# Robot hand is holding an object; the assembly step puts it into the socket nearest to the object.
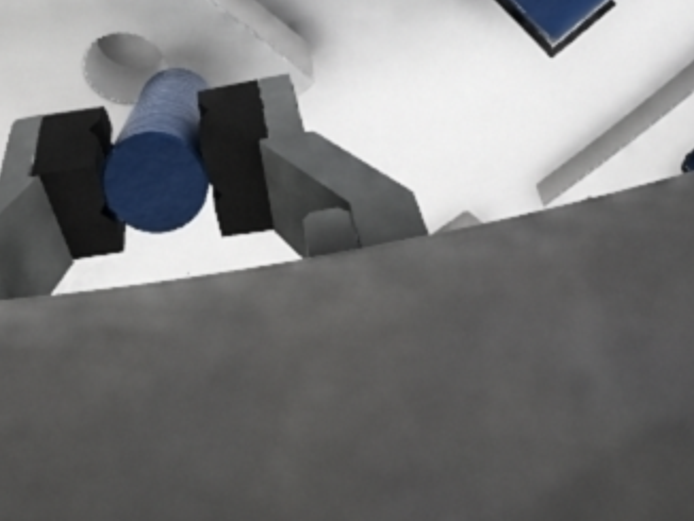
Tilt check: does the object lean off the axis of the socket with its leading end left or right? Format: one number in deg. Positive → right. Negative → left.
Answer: +3

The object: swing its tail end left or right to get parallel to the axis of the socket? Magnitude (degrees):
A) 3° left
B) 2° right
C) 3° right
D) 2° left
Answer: C

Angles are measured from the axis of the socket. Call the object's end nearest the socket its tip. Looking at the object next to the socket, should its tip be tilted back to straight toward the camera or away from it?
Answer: Its tip should be tilted back toward the camera.

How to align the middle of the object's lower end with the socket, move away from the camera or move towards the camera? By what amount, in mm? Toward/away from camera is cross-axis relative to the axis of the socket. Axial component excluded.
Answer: Towards, 1 mm

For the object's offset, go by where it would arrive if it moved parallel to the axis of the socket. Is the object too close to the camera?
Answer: No.

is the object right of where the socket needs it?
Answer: yes

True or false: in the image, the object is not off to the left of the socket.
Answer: True
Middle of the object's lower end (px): (177, 105)
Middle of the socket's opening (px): (124, 70)
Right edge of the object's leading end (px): (214, 112)
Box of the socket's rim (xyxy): [82, 34, 167, 104]
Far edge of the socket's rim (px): (119, 103)
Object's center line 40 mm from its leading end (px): (159, 165)
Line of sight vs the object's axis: 14°
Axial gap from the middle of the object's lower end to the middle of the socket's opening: 7 mm
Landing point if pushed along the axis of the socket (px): (180, 85)
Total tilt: 23°
